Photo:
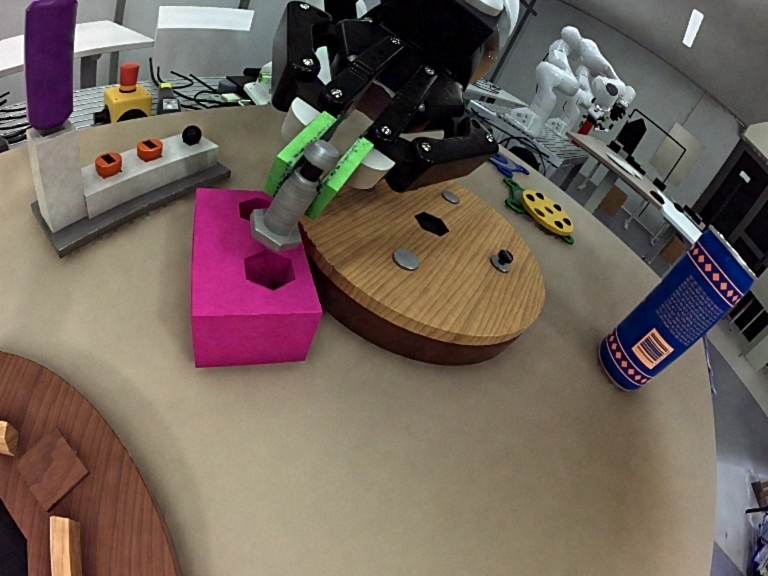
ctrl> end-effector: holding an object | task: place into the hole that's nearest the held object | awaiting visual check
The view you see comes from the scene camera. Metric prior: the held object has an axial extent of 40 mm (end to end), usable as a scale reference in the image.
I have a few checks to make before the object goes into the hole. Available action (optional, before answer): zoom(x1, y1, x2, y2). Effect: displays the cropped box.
zoom(160, 80, 400, 320)
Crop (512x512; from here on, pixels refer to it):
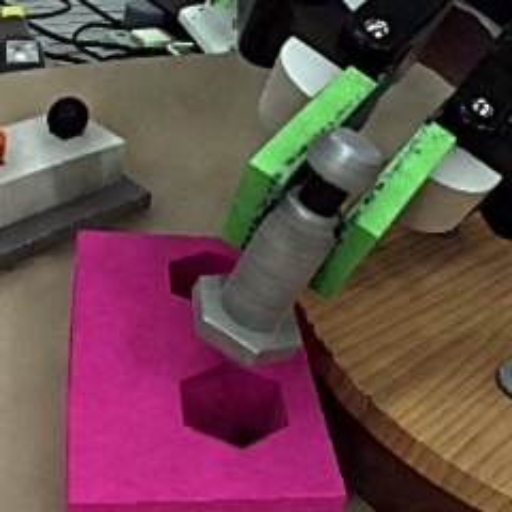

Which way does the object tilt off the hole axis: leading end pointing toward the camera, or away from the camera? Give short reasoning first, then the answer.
If it were straight, the object would be seen about 52° from end-on
It's seen about 55° from end-on
Its top leans 55 - 52 = 3° away from the camera, so its leading end points toward the camera
So: Toward
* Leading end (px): [238, 329]
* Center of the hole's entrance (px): [233, 403]
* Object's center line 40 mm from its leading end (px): [356, 143]
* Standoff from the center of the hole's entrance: 16.4 mm
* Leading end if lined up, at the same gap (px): [247, 336]
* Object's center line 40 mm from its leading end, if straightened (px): [288, 121]
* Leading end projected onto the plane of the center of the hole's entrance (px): [225, 395]
